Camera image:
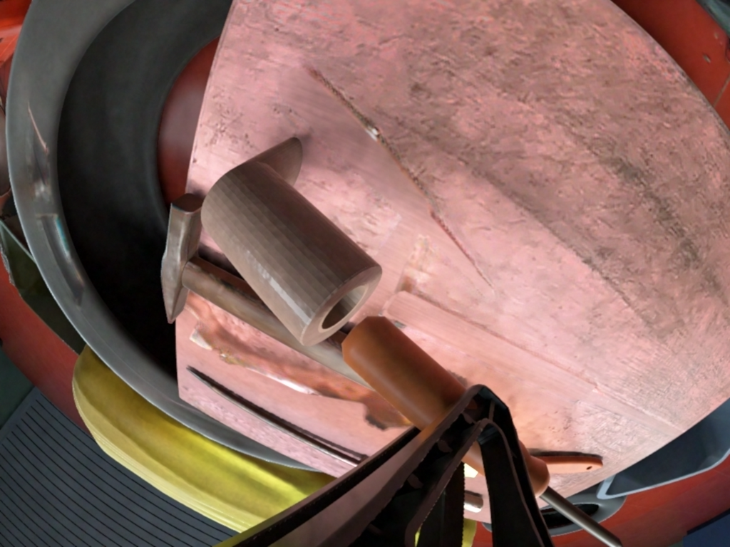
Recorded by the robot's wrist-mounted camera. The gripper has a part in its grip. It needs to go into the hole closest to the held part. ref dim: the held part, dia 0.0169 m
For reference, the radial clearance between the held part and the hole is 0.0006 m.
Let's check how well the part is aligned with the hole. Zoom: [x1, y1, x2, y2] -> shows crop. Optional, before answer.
[210, 230, 490, 510]
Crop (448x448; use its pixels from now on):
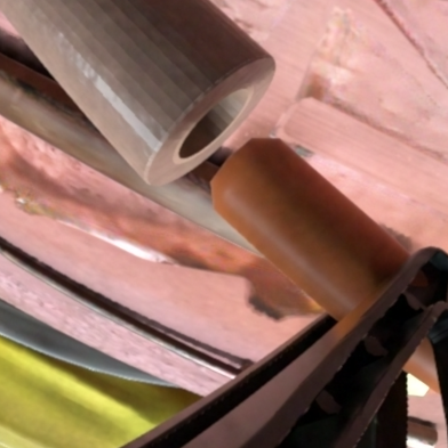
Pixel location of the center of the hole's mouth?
(214, 124)
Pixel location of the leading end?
(228, 157)
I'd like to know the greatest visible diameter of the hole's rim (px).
96 px
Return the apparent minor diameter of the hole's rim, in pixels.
25 px
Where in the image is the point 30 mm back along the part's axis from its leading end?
(360, 273)
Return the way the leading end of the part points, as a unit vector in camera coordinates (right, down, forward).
[-0.74, -0.67, 0.06]
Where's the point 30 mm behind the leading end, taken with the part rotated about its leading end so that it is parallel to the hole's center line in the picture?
(361, 286)
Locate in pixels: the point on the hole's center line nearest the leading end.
(247, 157)
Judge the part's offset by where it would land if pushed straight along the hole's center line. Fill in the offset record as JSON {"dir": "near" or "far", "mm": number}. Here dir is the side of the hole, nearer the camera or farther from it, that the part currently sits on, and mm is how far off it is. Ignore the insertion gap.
{"dir": "near", "mm": 12.5}
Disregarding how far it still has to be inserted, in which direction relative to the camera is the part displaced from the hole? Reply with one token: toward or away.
toward
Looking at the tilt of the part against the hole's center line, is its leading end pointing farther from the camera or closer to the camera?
Closer
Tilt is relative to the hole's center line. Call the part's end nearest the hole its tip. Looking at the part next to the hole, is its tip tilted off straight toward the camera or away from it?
Its tip is tilted off toward the camera.
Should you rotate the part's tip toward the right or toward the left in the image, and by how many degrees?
Toward the right, 2°
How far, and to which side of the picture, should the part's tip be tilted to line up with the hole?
2° to the right
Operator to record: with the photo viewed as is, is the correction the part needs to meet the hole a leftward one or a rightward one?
Rightward
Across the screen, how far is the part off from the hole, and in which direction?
2.4 mm to the left
